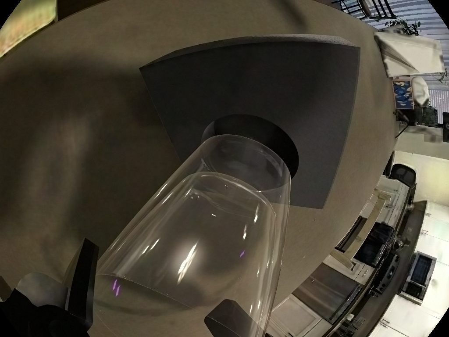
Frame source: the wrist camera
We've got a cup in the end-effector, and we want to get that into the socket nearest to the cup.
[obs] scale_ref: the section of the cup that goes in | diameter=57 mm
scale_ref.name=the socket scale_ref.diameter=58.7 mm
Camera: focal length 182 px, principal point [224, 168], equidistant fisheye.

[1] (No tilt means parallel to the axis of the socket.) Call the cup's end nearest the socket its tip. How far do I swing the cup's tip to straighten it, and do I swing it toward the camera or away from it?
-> 7.7°, away from the camera
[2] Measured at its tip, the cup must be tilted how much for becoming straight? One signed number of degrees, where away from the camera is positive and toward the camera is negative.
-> +7.7°
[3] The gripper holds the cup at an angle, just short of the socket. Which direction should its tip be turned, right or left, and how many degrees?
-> Left, 2.7 degrees
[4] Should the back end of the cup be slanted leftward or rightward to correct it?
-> It should be slanted rightward.
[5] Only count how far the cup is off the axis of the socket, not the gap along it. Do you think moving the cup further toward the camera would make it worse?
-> Yes
